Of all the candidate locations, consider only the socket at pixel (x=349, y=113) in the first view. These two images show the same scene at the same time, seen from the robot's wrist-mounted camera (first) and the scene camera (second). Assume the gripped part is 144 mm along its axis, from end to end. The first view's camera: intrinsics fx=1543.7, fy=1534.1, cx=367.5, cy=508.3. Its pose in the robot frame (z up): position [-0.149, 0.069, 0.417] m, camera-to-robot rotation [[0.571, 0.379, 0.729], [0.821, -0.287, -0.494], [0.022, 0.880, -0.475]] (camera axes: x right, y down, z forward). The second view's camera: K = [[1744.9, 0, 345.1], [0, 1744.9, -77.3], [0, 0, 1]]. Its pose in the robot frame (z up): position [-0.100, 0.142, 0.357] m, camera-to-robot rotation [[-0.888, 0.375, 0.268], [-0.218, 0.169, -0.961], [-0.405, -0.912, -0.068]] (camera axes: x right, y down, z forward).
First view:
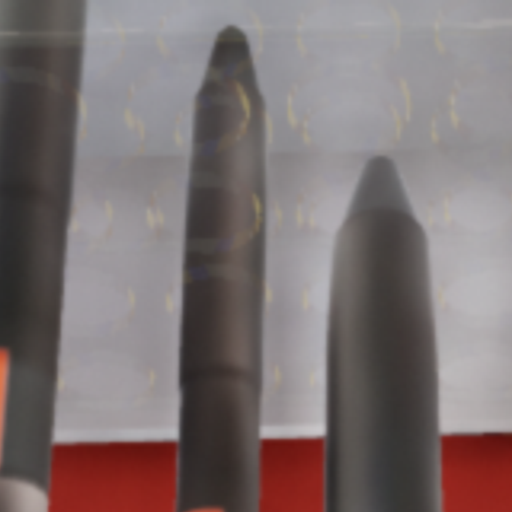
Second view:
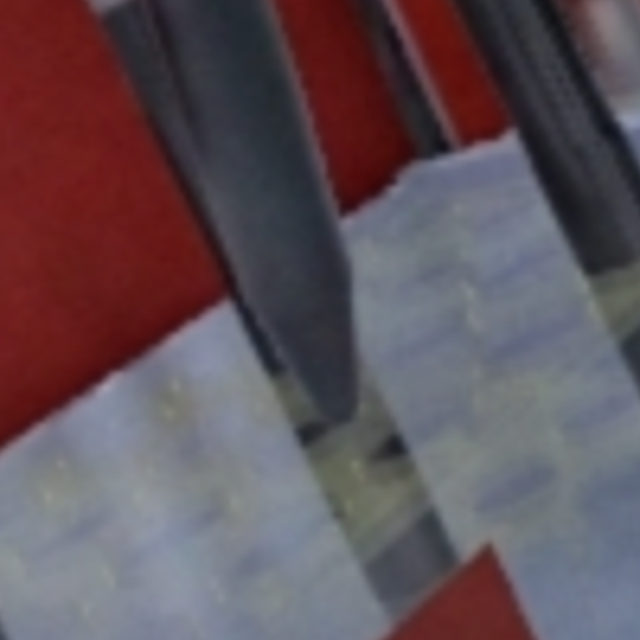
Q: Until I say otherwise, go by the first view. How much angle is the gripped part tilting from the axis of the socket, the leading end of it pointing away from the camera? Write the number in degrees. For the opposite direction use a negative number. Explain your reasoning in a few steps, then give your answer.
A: If it were straight, the gripped part would be seen about 49° from end-on
It's seen about 39° from end-on
Its rear end leans 49 - 39 = 10° towards the camera, so its leading end points away from the camera
Final answer: 10
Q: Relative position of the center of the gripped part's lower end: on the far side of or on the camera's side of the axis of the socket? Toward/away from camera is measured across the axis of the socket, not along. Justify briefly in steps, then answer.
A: The first view: leading end at (379, 163), socket at (349, 113)
The second view: leading end at (342, 419), socket at (414, 426)
Let g be the gap along the axis, d the offset away from the first view's camera, and s the offset to the right in the first view
s ≈ 3.1 mm
In the first view it looks 5.4 mm out along the axis: 0.73 g + 0.68 d - 0.01 s = 5.4
In the second view it looks 3.2 mm out along the axis: 0.94 g + 0.27 d - 0.2 s = 3.2
Solving: g = 2.6 mm, d = 5.2 mm
Final answer: far side
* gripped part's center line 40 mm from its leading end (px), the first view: (382, 443)
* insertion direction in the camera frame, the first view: [-0.02, -0.88, 0.47]
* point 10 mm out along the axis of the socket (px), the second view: (369, 326)
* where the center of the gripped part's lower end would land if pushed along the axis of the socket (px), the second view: (354, 444)
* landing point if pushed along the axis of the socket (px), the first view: (379, 145)
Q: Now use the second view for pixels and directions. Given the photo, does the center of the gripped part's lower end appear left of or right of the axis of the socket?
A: left
